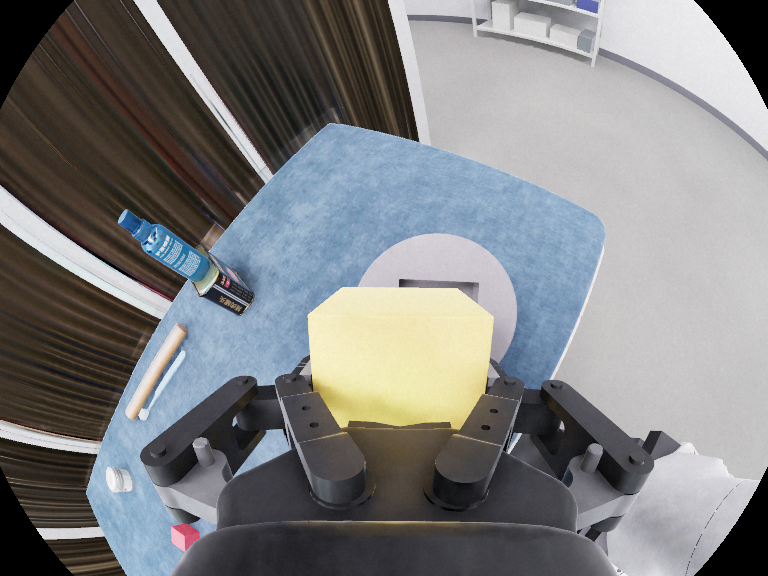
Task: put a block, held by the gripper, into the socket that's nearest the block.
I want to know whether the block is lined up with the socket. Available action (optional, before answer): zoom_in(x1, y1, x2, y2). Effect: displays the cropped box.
zoom_in(260, 200, 560, 500)
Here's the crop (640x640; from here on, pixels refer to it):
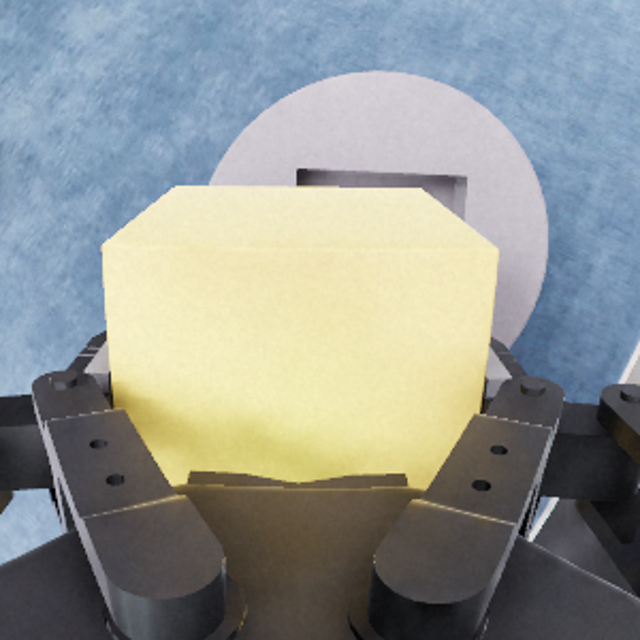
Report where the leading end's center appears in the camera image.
[296, 305]
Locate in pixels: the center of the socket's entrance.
[378, 257]
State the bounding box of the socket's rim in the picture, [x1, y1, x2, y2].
[289, 168, 467, 337]
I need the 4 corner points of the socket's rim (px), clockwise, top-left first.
[296, 168], [467, 176], [451, 337], [289, 333]
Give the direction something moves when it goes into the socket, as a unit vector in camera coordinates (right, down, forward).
[0.05, -0.15, 0.99]
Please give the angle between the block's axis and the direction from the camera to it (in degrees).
20°
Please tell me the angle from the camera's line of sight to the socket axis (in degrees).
16°
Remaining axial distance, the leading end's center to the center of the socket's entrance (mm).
Can't tell exactly at this size: roughly 61 to 88 mm. A closer look would help.
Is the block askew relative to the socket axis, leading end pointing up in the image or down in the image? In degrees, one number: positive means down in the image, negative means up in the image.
0
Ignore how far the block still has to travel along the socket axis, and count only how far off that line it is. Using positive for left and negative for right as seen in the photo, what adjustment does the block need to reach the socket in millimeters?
-33.3 mm
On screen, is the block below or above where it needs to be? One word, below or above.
above
